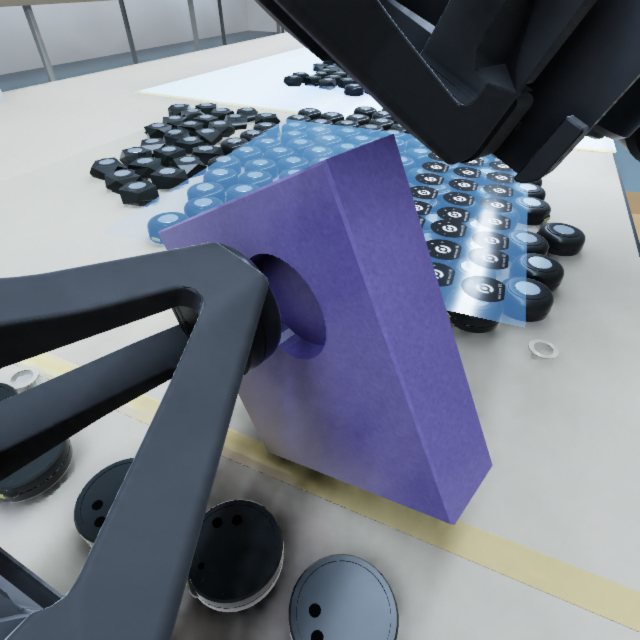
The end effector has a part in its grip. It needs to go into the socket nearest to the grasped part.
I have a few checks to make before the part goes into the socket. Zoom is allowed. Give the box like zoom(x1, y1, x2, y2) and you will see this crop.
zoom(120, 120, 440, 440)
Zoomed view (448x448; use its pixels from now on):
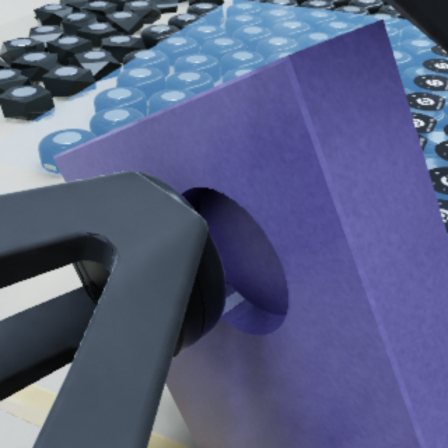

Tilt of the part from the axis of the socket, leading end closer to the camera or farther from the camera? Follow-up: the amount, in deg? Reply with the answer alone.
1° closer

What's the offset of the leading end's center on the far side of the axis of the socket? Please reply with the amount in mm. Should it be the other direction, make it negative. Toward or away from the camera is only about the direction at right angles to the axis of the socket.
-6.4

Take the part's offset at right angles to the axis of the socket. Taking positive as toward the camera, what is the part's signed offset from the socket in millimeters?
+6.4 mm
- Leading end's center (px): (179, 245)
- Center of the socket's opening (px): (225, 264)
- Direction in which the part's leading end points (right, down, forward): [0.67, -0.46, 0.58]
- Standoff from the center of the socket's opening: 9.9 mm
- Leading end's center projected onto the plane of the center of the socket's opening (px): (221, 221)
